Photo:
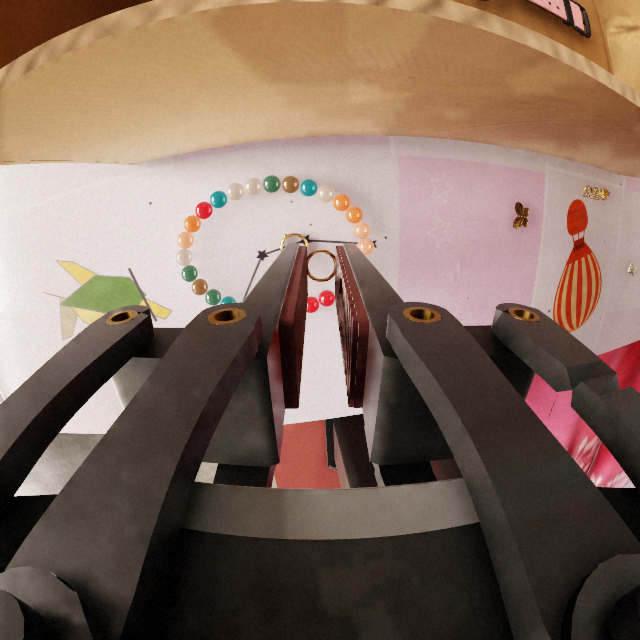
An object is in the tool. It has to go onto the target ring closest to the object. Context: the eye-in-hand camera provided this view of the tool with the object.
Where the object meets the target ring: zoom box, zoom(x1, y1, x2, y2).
zoom(250, 200, 370, 320)
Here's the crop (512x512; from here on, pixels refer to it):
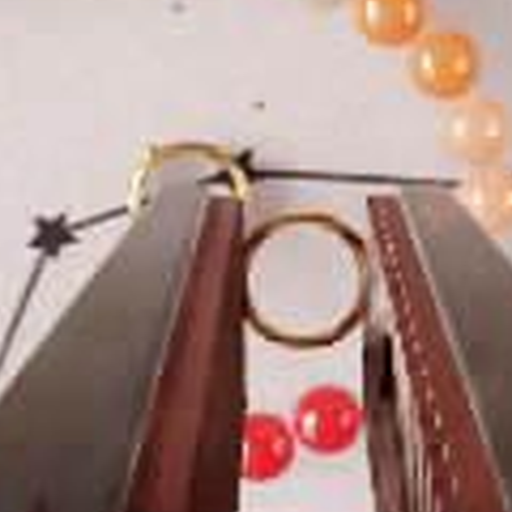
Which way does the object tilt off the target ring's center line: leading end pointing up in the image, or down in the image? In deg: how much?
Can't tell exactly from this view: somewhere between 9 degrees up and 34 degrees down. I'd look again from closer, or from another side.
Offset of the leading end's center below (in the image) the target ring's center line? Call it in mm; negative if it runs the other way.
3.8
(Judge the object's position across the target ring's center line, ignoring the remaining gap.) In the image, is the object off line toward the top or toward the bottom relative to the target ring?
Toward the bottom
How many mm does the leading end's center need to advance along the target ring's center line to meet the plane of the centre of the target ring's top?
Can't tell exactly when looking along the axis: roughly 14 to 29 mm. A look from the side would settle it.
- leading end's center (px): (307, 278)
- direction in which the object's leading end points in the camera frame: [0.00, -0.18, 0.98]
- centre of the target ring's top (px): (186, 198)
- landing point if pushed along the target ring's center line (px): (280, 230)
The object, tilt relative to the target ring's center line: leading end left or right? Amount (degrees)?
Can't tell exactly from this view: probably between 1 degree left and 41 degrees right. A closer look or another angle would help.
